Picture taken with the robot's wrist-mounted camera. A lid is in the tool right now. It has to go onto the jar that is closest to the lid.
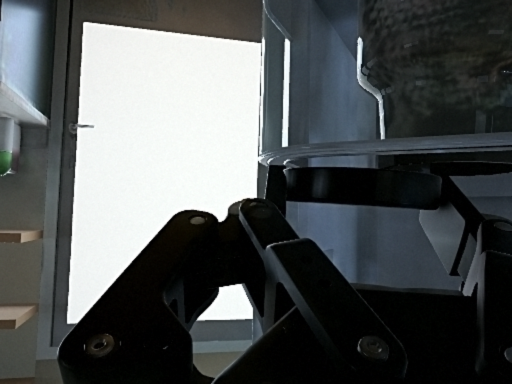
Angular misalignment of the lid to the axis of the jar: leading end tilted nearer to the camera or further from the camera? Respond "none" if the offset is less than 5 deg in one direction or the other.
none
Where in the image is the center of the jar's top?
[448, 170]
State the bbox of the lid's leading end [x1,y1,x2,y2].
[282, 166, 441, 180]
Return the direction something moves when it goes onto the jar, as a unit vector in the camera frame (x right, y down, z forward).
[0.04, -1.00, 0.05]
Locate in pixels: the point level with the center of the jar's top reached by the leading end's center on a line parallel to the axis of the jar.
[358, 167]
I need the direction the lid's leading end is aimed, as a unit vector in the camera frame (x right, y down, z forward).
[0.06, -1.00, 0.02]
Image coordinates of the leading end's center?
[358, 174]
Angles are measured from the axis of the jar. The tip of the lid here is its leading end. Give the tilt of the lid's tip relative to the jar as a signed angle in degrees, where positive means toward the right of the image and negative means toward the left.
+2°
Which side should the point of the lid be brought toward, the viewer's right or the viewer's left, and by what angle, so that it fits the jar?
The viewer's left, 2°
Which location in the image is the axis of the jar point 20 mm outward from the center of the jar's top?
[448, 222]
